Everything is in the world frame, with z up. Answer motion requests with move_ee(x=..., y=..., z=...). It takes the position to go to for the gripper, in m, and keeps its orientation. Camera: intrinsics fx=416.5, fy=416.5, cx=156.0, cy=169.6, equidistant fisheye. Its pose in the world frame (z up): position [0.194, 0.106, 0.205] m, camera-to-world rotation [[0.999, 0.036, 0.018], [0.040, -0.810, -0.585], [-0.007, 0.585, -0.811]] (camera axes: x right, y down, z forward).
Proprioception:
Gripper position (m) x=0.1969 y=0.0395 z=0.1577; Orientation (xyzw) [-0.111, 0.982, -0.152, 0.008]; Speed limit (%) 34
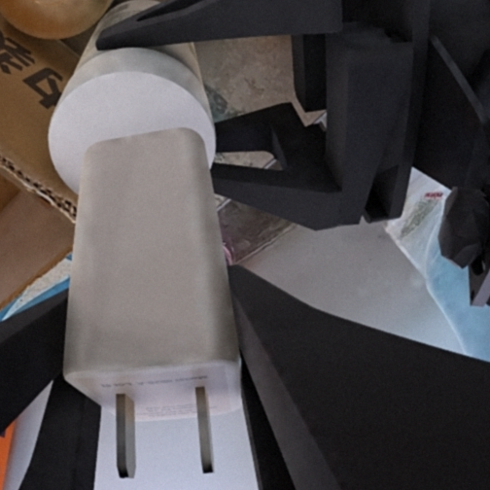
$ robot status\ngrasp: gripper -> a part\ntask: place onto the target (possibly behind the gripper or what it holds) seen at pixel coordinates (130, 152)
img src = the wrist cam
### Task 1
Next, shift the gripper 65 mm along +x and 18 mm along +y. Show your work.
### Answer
Now at x=0.1969 y=0.0395 z=0.1577
Move by x=0.0650 y=0.0180 z=0.0000
x: 0.1969 + 0.0650 = 0.2619
y: 0.0395 + 0.0180 = 0.0575
z: 0.1577 + 0.0000 = 0.1577
Answer: move_ee(x=0.2619, y=0.0575, z=0.1577)
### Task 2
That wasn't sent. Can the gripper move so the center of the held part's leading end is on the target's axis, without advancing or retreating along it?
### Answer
move_ee(x=0.1894, y=0.0331, z=0.1577)
